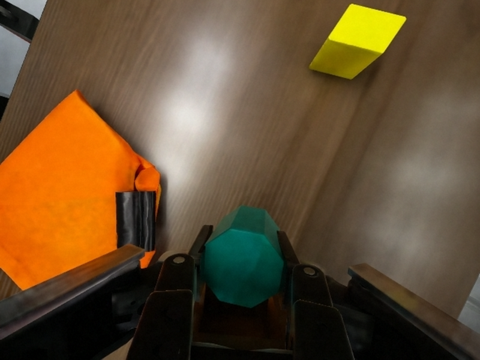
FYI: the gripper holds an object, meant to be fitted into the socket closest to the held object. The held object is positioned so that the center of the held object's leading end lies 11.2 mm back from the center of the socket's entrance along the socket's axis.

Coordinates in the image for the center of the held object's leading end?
(240, 279)

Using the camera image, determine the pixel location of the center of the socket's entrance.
(237, 303)

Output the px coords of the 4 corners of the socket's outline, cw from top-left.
(206, 279), (269, 284), (283, 340), (189, 331)

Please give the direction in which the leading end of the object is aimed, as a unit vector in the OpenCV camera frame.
[-0.14, 0.98, 0.16]

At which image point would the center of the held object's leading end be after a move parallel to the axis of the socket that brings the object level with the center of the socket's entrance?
(238, 298)

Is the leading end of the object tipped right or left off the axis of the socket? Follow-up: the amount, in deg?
left, 3°

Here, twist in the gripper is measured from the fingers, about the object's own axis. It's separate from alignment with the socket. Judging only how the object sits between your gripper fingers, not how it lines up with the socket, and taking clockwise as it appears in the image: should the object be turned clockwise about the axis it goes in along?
No

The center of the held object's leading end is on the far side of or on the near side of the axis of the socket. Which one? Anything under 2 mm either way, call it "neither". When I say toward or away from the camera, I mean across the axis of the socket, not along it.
far side

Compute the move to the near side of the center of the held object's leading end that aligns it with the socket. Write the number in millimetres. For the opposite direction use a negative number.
5

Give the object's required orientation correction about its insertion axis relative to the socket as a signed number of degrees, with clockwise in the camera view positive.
-7°

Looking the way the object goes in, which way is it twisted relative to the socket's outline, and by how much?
Clockwise, 7°

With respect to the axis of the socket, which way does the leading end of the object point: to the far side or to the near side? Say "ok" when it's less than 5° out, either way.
far side

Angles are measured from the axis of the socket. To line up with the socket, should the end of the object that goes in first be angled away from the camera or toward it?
toward
